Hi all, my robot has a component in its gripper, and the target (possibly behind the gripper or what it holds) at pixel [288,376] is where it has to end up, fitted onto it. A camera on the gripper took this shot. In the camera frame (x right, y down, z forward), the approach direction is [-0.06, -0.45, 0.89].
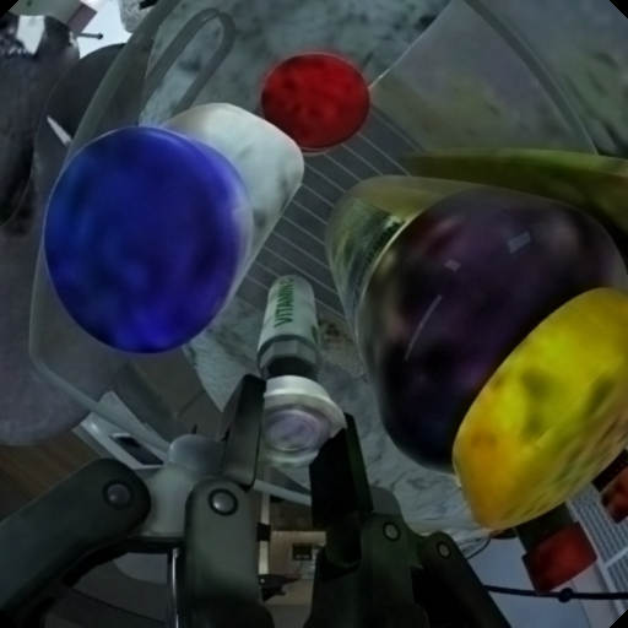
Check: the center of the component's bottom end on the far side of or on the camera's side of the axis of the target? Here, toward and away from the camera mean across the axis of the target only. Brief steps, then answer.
Leading end at (289, 408), target at (288, 376)
Gap along the axis ≈ 19.2 mm
Pushed straight on, it lands at (289, 373)
Its miss has a component of 3.0 px towards the camera
Scale that way ≈ 1.97 px/mm
Offset = 3.0 / 1.97 = 1.5 mm
Final answer: Camera's side
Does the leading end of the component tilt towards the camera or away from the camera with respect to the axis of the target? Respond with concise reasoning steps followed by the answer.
If it were straight, the component would be seen about 45° from end-on
It's seen about 41° from end-on
Its tail end leans 45 - 41 = 4° towards the camera, so its leading end points away from the camera
Final answer: Away
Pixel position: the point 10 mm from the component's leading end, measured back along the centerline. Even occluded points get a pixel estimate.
(290, 429)
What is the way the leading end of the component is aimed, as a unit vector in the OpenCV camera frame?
[-0.09, -0.39, 0.91]
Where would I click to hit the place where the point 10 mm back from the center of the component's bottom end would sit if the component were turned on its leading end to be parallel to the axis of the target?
(289, 430)
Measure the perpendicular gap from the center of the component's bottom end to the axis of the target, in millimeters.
1.6 mm
